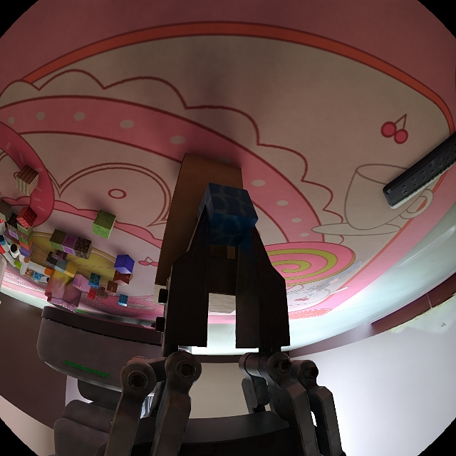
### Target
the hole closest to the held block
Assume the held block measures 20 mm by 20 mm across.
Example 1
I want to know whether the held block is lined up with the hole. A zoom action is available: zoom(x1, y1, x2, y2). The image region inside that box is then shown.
zoom(160, 170, 260, 270)
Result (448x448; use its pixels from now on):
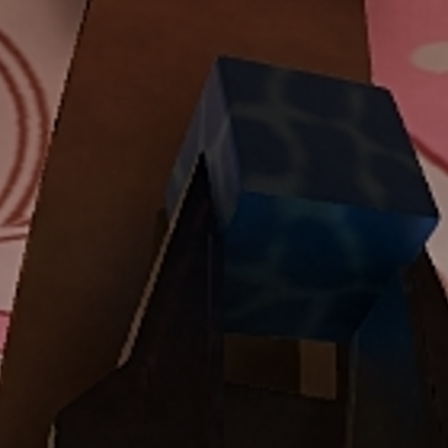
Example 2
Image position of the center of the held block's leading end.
[258, 267]
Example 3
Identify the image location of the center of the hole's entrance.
[243, 300]
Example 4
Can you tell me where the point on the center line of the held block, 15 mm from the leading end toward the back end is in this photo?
[308, 168]
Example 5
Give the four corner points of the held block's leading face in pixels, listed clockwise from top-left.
[162, 191], [323, 213], [360, 347], [179, 333]
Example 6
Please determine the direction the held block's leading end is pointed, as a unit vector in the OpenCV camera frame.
[-0.36, 0.65, 0.67]
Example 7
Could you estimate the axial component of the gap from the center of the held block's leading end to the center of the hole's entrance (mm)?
6.1
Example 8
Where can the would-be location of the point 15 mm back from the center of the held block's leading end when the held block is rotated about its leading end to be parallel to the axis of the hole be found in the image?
[305, 177]
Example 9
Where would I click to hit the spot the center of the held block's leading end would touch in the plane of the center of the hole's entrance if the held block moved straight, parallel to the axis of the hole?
[242, 298]
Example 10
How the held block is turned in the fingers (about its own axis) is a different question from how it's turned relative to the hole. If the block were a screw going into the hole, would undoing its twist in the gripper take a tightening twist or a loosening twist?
It would take a tightening twist of 8 degrees.
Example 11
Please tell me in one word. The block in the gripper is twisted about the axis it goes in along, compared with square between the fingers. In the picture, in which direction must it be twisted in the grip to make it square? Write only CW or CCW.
CW
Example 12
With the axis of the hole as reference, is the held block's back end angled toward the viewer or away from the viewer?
away
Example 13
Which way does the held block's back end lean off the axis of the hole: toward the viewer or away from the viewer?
away
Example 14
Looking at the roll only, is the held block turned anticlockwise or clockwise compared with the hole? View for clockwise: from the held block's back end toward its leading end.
anticlockwise
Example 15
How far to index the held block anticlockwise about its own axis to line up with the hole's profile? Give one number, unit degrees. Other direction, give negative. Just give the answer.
-9
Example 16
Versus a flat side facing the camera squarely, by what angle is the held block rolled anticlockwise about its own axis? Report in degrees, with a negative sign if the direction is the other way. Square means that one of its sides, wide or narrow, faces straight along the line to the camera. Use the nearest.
28
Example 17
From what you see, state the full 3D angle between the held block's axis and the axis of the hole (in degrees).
5
